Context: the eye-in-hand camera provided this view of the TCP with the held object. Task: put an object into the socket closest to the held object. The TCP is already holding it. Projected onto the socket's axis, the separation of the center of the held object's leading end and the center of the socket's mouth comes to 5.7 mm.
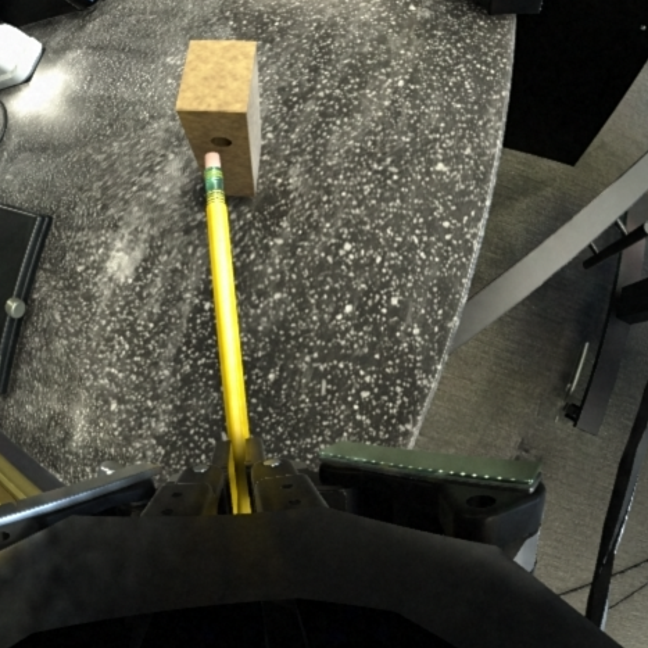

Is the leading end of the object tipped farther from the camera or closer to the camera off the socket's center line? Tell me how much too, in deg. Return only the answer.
Farther, 5 degrees
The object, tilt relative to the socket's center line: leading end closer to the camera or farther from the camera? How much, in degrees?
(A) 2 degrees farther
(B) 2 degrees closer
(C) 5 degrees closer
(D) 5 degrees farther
D
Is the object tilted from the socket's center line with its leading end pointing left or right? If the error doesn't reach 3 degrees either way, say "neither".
Left
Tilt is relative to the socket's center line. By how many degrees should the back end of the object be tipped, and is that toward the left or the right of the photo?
11°, toward the left.
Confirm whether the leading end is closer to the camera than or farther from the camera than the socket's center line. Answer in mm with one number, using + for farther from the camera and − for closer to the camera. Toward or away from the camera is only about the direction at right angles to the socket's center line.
2.4
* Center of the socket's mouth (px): (221, 141)
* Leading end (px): (211, 155)
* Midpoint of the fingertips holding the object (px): (242, 465)
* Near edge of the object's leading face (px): (212, 151)
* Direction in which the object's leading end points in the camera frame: [-0.10, -0.99, 0.07]
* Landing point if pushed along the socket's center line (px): (213, 143)
